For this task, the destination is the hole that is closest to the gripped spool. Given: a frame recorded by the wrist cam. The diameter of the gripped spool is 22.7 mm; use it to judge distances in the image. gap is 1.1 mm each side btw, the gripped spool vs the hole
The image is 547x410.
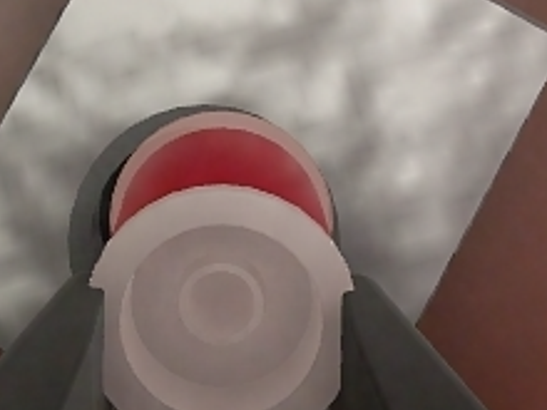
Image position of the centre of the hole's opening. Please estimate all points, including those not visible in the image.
(204, 241)

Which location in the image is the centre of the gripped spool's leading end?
(221, 217)

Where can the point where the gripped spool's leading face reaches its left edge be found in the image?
(110, 216)

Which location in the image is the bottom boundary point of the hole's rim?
(204, 357)

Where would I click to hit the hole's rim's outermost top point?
(204, 126)

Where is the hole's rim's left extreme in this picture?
(89, 241)

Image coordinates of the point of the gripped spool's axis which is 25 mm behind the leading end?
(221, 312)

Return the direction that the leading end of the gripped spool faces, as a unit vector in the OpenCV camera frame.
[0.01, -0.10, 1.00]

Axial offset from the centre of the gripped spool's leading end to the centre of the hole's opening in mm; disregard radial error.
Unclear from nearly end-on: probably 5 to 20 mm. A side view would settle it.

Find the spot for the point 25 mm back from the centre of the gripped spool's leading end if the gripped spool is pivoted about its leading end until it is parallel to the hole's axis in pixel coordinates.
(231, 268)

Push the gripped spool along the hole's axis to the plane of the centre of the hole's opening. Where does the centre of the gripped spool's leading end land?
(218, 205)

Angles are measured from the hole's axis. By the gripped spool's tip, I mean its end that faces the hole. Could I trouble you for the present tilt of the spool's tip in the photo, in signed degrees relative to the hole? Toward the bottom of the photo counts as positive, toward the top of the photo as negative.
-8°

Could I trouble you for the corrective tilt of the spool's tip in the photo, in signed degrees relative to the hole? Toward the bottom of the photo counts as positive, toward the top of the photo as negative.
+8°

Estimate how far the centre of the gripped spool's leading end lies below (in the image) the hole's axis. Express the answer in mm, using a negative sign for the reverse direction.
-3.9

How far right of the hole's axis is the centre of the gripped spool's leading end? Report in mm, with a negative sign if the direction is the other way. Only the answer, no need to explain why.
1.6
